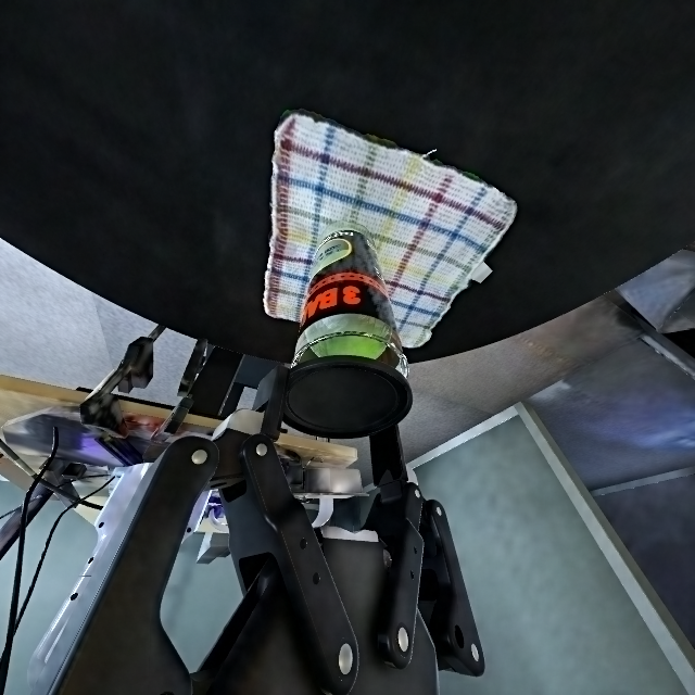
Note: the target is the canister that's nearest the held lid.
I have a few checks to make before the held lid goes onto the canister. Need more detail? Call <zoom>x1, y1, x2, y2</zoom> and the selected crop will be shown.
<zoom>200, 200, 470, 470</zoom>
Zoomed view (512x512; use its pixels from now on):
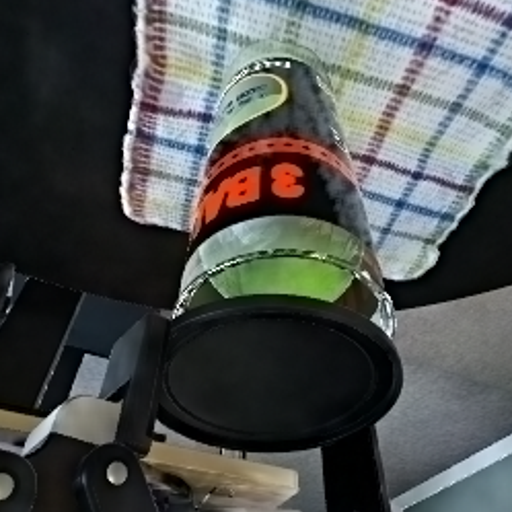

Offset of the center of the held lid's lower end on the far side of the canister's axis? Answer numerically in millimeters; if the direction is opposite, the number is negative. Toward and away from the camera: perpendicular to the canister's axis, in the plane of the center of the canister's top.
3.3

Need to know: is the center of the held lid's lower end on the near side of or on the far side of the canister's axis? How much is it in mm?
3.3 mm to the far side
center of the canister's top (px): [283, 338]
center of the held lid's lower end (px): [270, 380]
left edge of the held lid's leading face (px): [141, 383]
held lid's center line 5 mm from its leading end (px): [270, 394]
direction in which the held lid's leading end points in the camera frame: [-0.02, -0.70, 0.72]
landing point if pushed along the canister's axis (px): [270, 345]
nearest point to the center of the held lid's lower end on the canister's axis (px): [284, 374]
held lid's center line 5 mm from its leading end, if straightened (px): [270, 394]
